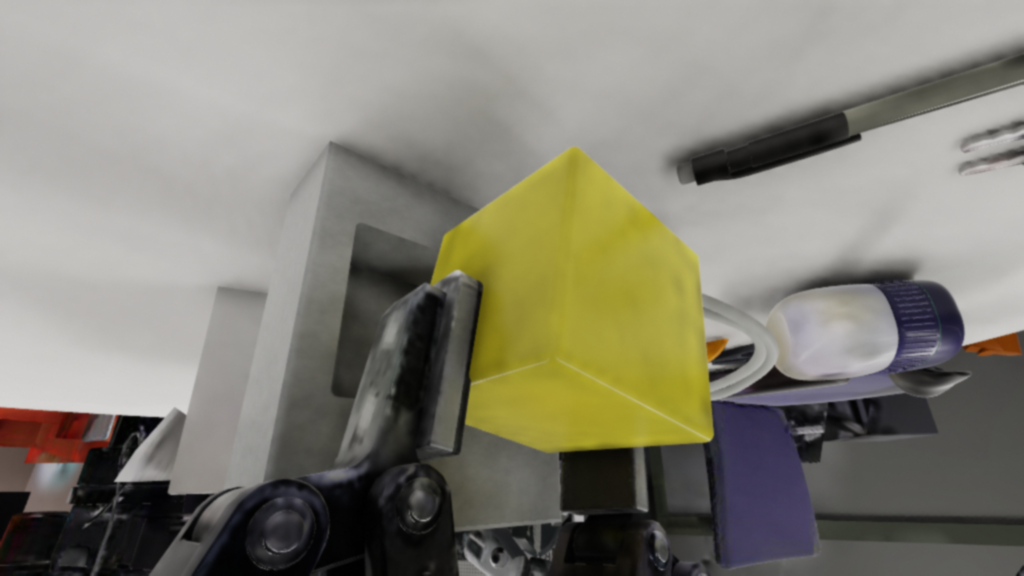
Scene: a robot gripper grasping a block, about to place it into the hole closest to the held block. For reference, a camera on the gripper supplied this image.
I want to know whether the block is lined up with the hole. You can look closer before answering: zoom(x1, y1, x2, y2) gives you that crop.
zoom(230, 70, 680, 520)
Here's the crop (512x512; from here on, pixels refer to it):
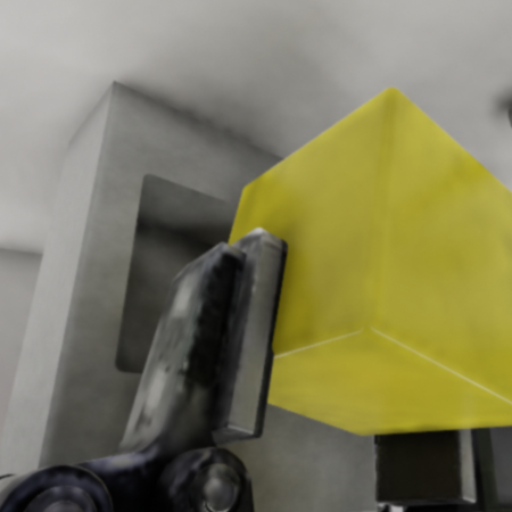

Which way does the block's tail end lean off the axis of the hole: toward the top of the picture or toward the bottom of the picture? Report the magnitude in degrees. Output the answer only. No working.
0°

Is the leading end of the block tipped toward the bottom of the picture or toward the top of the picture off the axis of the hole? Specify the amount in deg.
0°

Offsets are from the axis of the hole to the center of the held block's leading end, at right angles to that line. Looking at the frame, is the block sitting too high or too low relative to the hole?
Too low

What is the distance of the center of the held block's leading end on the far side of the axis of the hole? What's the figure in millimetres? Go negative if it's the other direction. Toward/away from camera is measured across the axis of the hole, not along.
6

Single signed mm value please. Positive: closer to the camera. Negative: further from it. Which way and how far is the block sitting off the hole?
-6

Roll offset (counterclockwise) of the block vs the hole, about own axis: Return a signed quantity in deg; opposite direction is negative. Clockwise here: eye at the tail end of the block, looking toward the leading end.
-12

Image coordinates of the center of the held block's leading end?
(301, 311)

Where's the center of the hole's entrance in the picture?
(223, 286)

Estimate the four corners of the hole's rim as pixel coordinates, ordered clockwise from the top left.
(144, 171), (299, 227), (296, 390), (113, 370)

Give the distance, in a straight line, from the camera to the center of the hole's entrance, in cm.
13.9 cm

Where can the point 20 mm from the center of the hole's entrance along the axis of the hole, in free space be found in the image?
(268, 265)

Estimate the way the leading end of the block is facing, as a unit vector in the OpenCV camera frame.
[-0.66, 0.30, 0.69]

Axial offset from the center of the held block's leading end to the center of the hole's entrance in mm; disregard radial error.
19 mm

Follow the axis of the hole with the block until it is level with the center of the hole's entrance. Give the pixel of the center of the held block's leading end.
(258, 326)
